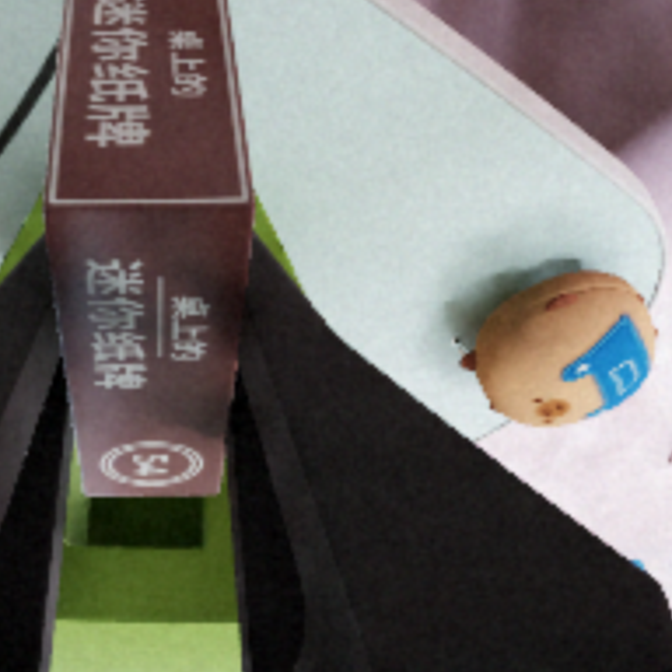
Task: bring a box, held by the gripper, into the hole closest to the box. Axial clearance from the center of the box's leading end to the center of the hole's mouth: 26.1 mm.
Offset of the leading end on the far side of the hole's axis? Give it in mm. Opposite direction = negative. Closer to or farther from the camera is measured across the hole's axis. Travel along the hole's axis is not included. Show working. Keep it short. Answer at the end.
Leading end at [150, 377], hole at [139, 432]
Gap along the axis ≈ 26.1 mm
Pushed straight in, it lands at [153, 456]
Its miss has a component of 24.6 px nearer to the camera
Scale that way ≈ 4.84 px/mm
Offset = 24.6 / 4.84 = 5.1 mm
So: -5.1
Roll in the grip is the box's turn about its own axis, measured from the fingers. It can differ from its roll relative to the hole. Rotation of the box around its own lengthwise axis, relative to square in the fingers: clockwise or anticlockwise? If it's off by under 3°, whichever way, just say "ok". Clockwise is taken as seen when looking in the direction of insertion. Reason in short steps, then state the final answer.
Across its leading end, its midline runs from [87, 377] to [212, 375]
Square in the fingers, that would run from [87, 376] to [212, 377]
So it's rolled about 1° anticlockwise
So: ok
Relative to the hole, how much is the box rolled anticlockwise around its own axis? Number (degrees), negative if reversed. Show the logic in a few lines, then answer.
Across its leading end, its midline runs from [87, 377] to [212, 375]
Matched to the hole, that would run from [87, 375] to [212, 377]
So it's rolled about 2° anticlockwise
So: 2
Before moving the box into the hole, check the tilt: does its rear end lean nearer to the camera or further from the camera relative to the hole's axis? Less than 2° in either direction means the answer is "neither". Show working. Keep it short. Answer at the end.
Leading end at [150, 377]
50 mm back along its center line: [147, 141]
If it were straight, that would be at [139, 135]
The difference has a component of 7.2 px nearer to the camera
At about 5.94 px/mm, that's 7.2 / 5.94 = 1.2 mm
Its rear end leans asin(1.2 / 50) = 1° that way, so its leading end points further from the camera
So: neither
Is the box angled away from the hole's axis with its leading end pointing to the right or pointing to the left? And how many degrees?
Left, 1°
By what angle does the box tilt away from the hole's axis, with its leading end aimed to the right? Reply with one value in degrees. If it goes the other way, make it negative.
-1
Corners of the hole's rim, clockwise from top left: [82, 330], [204, 330], [208, 548], [64, 545]
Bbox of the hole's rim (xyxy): [64, 330, 208, 548]
